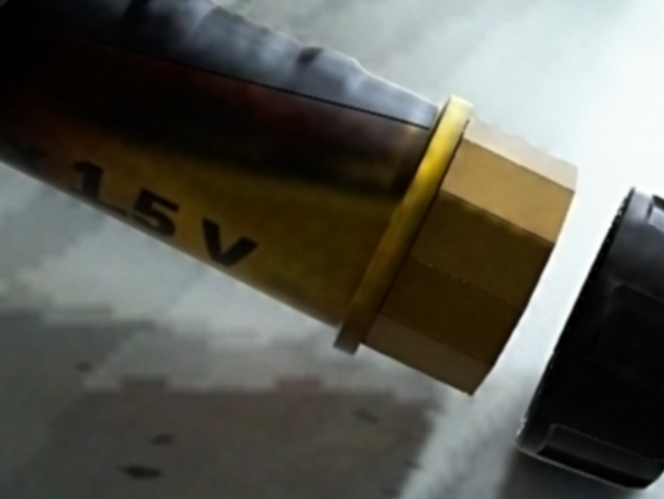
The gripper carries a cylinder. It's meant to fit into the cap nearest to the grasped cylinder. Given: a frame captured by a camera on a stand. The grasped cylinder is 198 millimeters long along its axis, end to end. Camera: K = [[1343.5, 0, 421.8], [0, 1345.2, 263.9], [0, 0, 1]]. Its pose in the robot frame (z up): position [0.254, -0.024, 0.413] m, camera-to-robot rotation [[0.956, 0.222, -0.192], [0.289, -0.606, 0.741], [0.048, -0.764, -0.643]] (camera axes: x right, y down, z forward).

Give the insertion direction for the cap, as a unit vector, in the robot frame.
[0.98, -0.06, -0.21]
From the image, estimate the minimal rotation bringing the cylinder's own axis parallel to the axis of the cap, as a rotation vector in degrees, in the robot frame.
[-1, -6, -5]
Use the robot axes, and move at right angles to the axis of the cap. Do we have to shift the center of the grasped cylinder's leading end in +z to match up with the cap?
No
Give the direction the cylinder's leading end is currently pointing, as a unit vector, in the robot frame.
[0.95, 0.03, -0.31]
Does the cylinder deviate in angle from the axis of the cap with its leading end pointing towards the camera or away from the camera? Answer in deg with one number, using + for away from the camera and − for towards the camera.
8
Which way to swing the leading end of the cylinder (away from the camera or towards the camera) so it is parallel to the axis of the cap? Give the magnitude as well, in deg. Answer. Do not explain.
Towards, 8 degrees
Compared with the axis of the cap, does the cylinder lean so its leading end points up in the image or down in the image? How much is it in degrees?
Down, 1 degree
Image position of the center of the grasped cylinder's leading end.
(520, 282)
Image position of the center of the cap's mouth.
(572, 315)
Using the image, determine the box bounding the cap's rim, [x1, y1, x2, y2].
[519, 196, 626, 433]
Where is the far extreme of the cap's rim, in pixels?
(570, 313)
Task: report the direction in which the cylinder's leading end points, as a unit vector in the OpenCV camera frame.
[0.90, 0.43, 0.05]
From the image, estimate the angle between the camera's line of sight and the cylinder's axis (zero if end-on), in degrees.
83 degrees
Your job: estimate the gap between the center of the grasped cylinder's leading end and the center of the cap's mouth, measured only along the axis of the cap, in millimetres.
10.9 mm
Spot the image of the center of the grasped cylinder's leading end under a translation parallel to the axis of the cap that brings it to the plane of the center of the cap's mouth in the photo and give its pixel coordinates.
(575, 307)
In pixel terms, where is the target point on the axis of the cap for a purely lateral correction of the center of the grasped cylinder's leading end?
(517, 290)
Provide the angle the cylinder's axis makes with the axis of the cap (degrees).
8 degrees
